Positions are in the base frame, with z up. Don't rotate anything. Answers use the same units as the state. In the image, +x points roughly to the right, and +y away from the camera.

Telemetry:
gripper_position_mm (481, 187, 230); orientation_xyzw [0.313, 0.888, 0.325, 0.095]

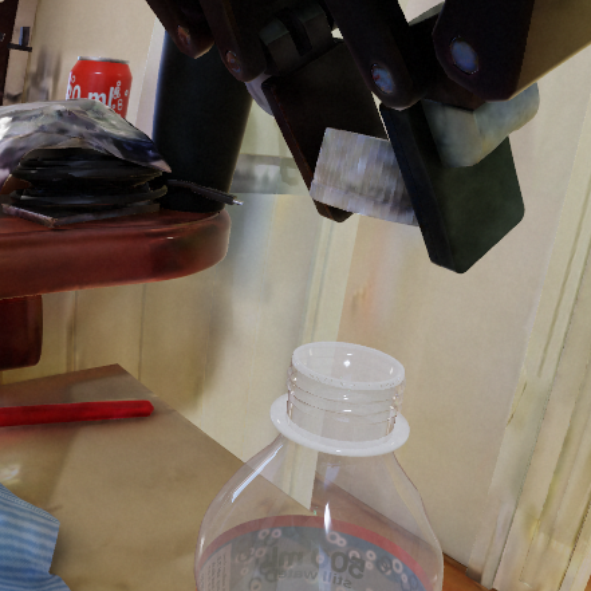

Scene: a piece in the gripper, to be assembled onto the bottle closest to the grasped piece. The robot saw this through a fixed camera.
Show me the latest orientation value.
[0.313, 0.888, 0.325, 0.095]
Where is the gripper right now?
(481, 187, 230)
